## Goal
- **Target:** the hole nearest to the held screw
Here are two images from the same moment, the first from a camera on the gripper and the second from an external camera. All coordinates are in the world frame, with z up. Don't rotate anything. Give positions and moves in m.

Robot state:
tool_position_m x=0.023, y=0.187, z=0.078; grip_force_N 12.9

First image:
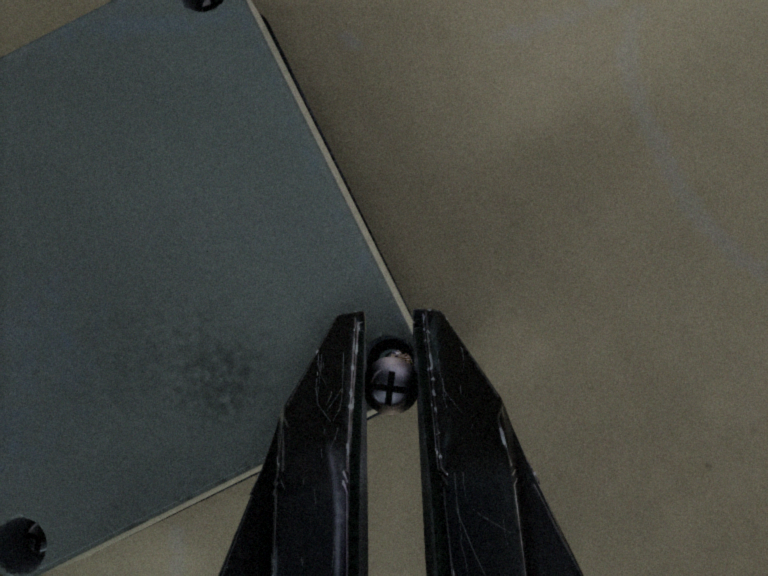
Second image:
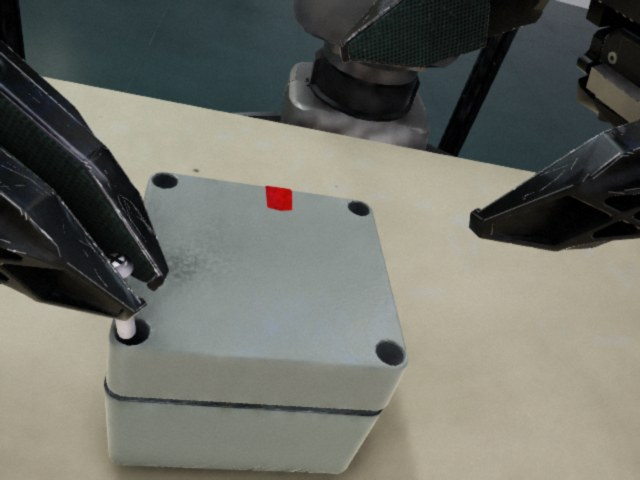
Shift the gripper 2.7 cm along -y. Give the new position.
x=0.023, y=0.160, z=0.078
